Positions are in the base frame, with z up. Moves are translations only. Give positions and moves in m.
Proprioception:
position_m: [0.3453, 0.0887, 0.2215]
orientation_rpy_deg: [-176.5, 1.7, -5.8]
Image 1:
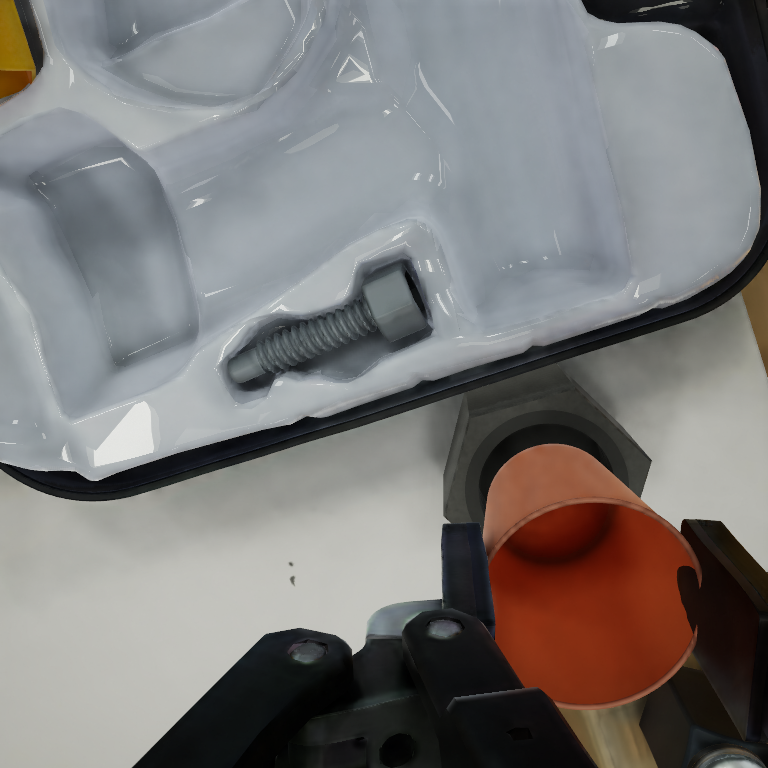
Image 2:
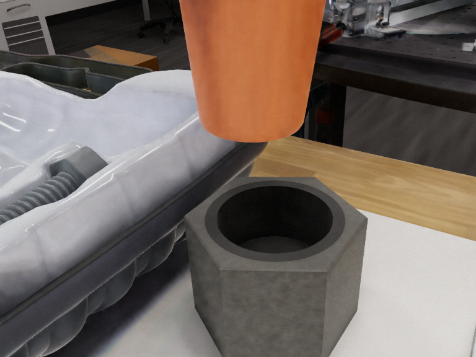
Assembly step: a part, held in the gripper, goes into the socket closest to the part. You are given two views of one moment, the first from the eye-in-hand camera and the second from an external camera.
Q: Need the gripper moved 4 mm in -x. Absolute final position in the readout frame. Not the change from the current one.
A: [0.3413, 0.0887, 0.2215]
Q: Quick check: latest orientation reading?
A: [-176.5, 1.7, -5.8]
